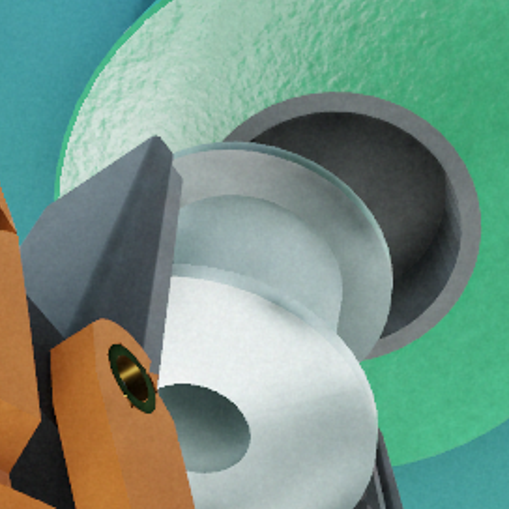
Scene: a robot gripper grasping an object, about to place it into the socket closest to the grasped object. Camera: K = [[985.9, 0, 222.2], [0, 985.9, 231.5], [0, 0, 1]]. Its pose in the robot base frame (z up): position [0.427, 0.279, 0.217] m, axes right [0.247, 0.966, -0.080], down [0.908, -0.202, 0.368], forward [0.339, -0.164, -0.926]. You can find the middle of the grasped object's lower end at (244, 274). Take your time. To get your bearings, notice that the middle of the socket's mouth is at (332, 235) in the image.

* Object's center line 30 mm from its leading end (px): (207, 385)
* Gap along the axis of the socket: 32 mm
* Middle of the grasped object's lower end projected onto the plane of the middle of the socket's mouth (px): (254, 208)
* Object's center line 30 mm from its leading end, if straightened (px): (232, 359)
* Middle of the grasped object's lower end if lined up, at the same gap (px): (336, 304)

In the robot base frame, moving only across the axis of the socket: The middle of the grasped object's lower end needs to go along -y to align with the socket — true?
No

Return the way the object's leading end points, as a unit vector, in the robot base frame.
[-0.12, 0.15, -0.98]

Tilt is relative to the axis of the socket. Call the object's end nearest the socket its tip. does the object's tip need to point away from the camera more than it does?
yes

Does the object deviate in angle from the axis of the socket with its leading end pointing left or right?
Right

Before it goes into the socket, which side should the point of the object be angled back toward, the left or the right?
It should be angled back toward the left.

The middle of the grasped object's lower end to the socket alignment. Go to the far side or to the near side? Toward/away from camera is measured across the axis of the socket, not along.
Far side

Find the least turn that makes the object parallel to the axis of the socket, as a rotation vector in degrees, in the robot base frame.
[-9, -7, 0]

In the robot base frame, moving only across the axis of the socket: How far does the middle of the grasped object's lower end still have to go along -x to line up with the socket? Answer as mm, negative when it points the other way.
-9
